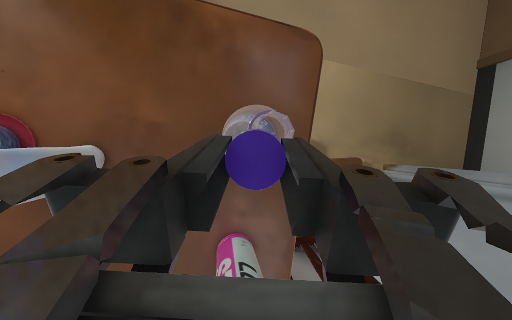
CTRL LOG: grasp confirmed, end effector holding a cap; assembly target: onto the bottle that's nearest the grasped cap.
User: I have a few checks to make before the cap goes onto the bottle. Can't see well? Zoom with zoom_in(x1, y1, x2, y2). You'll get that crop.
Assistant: zoom_in(170, 50, 350, 230)
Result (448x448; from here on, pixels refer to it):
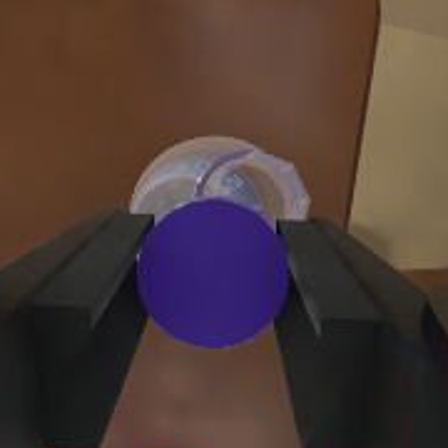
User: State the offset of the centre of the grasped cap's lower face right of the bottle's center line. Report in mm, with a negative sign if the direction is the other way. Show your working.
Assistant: Leading end at (213,267), bottle at (260,204)
Gap along the axis ≈ 10.3 mm
Pushed straight on, it lands at (206,266)
Its miss has a component of 54.0 px left
Scale that way ≈ 3.82 px/mm
Offset = 54.0 / 3.82 = 14.1 mm
So: -14.1
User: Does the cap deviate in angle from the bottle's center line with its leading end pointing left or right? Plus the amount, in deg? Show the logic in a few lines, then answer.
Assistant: Leading end at (213,267)
10 mm back along its center line: (212,275)
If it were straight, that would be at (222,269)
The difference has a component of 9.5 px left
At about 4.67 px/mm, that's 9.5 / 4.67 = 2.0 mm
Its rear end leans asin(2.0 / 10) = 12° that way, so its leading end points right
So: right, 12°
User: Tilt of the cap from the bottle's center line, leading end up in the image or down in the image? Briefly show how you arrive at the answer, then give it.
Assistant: Leading end at (213,267)
10 mm back along its center line: (212,275)
If it were straight, that would be at (222,269)
The difference has a component of 6.3 px down in the image
At about 4.75 px/mm, that's 6.3 / 4.75 = 1.3 mm
Its rear end leans asin(1.3 / 10) = 7° that way, so its leading end points up in the image
So: up
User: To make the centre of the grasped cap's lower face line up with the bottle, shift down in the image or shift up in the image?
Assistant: up
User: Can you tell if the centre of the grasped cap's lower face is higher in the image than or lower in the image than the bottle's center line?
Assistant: lower
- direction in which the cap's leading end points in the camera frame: [0.02, -0.18, 0.98]
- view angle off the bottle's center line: 17°
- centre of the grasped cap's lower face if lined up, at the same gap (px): (272,200)
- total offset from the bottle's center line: 21.2 mm
